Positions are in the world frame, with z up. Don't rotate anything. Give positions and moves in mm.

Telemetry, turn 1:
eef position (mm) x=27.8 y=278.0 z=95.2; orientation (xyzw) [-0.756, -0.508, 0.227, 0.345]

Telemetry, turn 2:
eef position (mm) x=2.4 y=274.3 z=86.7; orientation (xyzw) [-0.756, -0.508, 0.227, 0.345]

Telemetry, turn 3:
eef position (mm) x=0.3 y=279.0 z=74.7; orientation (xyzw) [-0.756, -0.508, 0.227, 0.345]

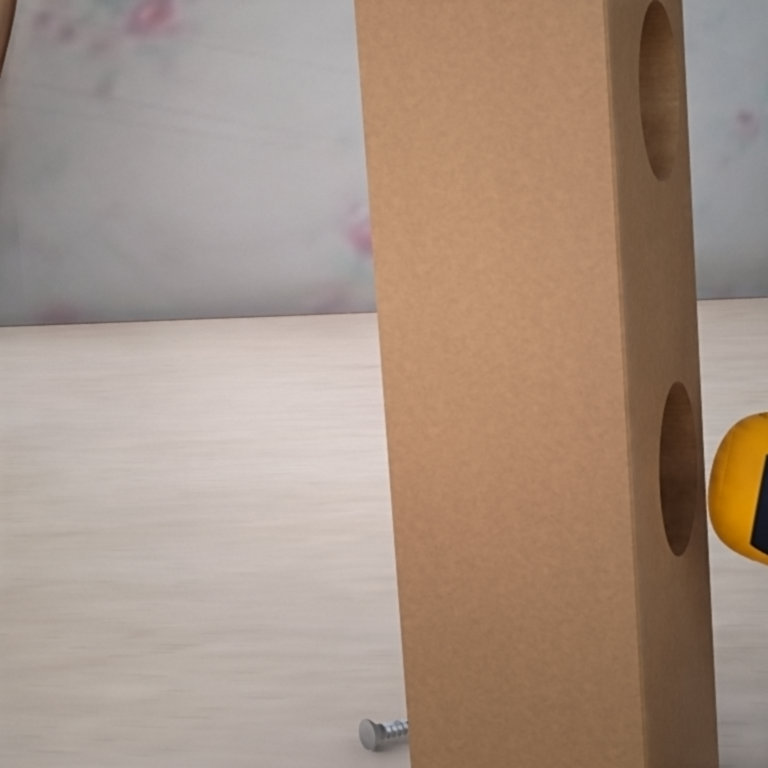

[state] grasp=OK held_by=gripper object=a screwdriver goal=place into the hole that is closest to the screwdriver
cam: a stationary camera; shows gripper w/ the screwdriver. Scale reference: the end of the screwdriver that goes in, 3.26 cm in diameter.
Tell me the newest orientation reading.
[-0.756, -0.508, 0.227, 0.345]
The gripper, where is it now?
x=0.3 y=279.0 z=74.7
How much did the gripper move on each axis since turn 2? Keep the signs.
x=-2.1 y=4.7 z=-12.0
